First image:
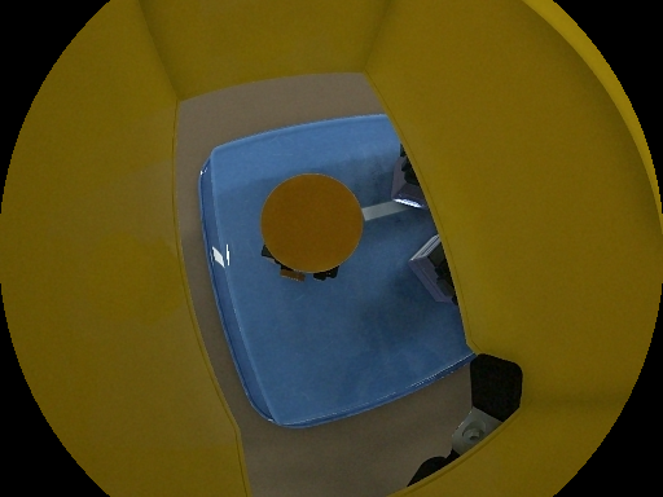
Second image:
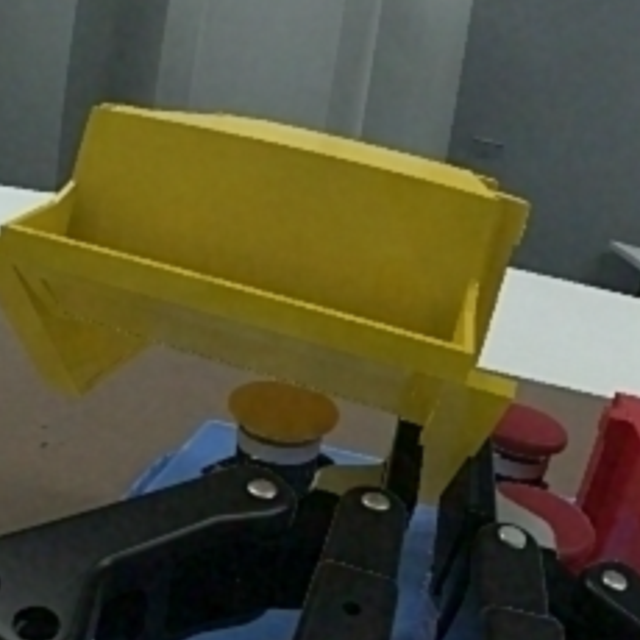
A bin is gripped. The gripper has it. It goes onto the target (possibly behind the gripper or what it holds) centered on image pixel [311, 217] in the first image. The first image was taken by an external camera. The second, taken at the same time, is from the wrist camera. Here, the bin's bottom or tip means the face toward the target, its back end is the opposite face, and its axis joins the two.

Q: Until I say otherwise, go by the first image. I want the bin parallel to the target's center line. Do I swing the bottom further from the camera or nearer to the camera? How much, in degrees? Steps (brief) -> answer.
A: If it were straight, the bin would be seen about 24° from end-on
It's seen about 25° from end-on
Its back end leans 25 - 24 = 1° further from the camera, so its bottom points nearer to the camera
So: further, 1 degree
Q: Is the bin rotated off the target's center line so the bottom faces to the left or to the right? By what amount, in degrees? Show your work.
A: Bottom at (304, 190)
30 mm back along its center line: (314, 131)
If it were straight, that would be at (303, 132)
The difference has a component of 10.2 px to the right
At about 4.8 px/mm, that's 10.2 / 4.8 = 2.1 mm
Its back end leans asin(2.1 / 30) = 4° that way, so its bottom points to the left
So: left, 4 degrees
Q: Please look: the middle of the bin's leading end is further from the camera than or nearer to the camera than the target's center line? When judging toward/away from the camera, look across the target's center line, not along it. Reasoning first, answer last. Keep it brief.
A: The first image: bottom at (304, 190), target at (311, 217)
The second image: bottom at (290, 360), target at (284, 398)
Let g be the gap along the axis, d the offset away from the first image's camera, and s the offset to the right in the first image
s ≈ -2.7 mm
In the first image it looks 8.7 mm out along the axis: 0.3 g + 0.95 d + 0.05 s = 8.7
In the second image it looks 13.4 mm out along the axis: 0.92 g + 0.36 d - 0.17 s = 13.4
Solving: g = 11.9 mm, d = 5.5 mm
So: further
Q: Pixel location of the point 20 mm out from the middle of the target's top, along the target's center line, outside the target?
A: (313, 196)
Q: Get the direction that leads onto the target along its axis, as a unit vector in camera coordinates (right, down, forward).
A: [-0.10, 0.17, 0.98]
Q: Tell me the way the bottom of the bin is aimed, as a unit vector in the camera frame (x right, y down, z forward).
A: [-0.17, 0.18, 0.97]
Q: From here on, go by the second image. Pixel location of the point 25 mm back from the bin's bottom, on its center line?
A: (305, 293)
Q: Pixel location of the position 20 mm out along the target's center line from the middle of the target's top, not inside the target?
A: (292, 344)
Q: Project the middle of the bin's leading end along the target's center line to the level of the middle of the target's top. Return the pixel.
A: (285, 391)
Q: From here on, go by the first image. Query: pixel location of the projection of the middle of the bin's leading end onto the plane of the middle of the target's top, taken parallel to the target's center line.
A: (304, 203)
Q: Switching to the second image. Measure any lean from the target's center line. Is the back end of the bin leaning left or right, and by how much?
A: Right, 4°
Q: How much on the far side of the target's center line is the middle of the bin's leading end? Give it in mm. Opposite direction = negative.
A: 6.1
